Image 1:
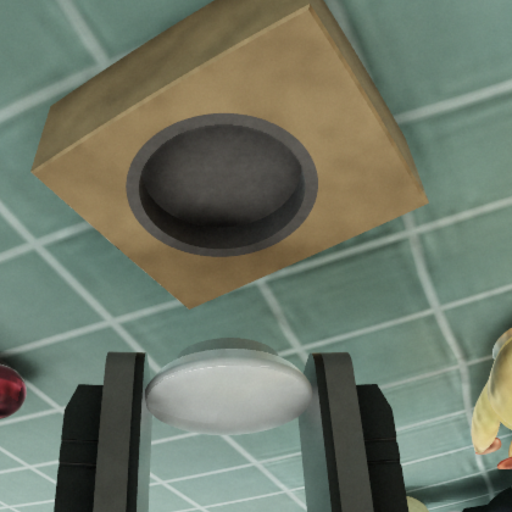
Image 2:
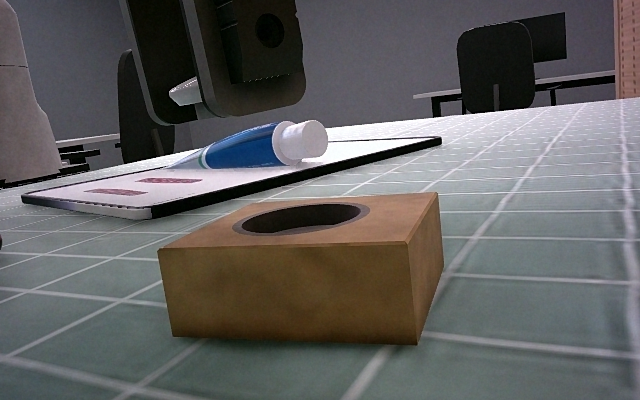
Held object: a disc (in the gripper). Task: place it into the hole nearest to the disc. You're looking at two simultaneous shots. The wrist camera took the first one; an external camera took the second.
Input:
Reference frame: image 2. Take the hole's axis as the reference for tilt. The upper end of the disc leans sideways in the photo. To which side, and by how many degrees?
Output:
Left, 4°
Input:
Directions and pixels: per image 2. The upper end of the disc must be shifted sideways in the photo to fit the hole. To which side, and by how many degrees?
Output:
Right, 4°
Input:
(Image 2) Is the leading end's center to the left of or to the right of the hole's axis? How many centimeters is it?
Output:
left, 1.25 cm
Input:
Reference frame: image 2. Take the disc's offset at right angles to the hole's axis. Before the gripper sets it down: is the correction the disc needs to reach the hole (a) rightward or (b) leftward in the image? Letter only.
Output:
a
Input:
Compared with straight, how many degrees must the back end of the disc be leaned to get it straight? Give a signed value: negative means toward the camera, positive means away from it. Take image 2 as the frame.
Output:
+2°
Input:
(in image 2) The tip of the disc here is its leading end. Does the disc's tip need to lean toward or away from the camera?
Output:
It needs to lean toward the camera.
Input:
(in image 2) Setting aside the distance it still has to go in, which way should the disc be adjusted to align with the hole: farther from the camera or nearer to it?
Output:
Farther
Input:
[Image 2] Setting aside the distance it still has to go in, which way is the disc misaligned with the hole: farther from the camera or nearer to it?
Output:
Nearer
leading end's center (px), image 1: [227, 364]
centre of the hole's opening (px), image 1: [222, 192]
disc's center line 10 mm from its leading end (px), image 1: [229, 415]
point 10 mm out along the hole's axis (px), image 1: [223, 228]
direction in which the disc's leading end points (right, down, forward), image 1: [-0.04, -0.79, 0.61]
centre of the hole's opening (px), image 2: [301, 217]
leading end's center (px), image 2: [237, 111]
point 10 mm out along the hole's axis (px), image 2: [296, 180]
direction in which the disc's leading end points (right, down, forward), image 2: [0.19, 0.96, 0.22]
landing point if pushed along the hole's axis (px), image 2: [254, 230]
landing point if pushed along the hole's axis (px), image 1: [223, 244]
